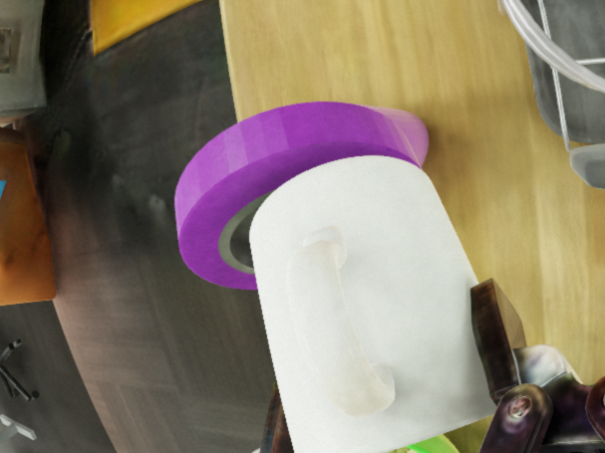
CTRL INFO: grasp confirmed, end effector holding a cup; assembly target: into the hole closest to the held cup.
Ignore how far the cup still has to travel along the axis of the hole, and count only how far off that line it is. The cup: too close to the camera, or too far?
Too close

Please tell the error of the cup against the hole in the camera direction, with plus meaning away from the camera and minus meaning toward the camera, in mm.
-30.1 mm

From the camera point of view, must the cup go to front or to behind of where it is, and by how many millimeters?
To behind, 30.1 mm

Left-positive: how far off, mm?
-14.6 mm
